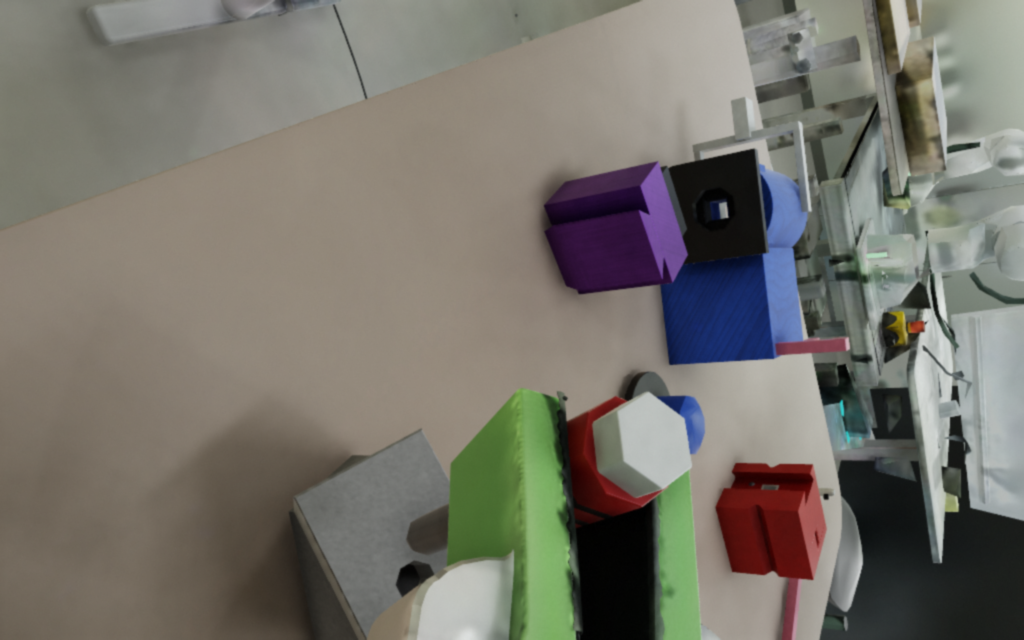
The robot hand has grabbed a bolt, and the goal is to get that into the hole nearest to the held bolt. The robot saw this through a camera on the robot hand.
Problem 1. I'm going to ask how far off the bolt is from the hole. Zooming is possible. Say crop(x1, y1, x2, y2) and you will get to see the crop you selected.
crop(270, 410, 500, 640)
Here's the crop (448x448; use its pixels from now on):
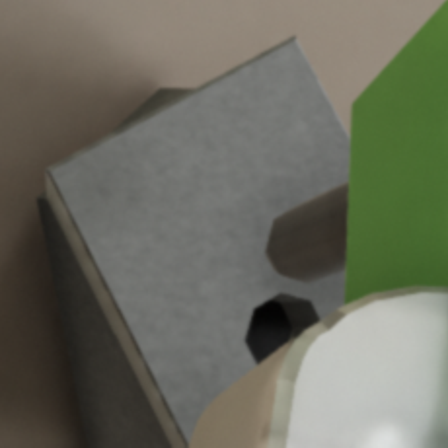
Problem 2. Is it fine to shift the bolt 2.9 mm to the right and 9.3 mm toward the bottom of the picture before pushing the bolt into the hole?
Not yet. Swing the bolt's back end 14 degrees to the left and 7 degrees toward the bottom of the picture, pivoting on its leading end. Then make that move, and guide it straight in.
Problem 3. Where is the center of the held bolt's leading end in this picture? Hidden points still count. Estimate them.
(285, 250)
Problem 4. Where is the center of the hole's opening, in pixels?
(285, 334)
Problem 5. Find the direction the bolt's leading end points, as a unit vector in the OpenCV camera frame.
[-0.48, 0.39, 0.79]
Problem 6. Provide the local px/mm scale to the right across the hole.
8.0
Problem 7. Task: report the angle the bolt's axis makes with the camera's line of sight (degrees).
24 degrees
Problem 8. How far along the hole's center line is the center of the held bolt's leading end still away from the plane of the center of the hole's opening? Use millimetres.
Unclear when looking along the axis: probably 2 to 22 mm. A look from the side would settle it.
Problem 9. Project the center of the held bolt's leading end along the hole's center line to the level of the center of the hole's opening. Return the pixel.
(264, 256)
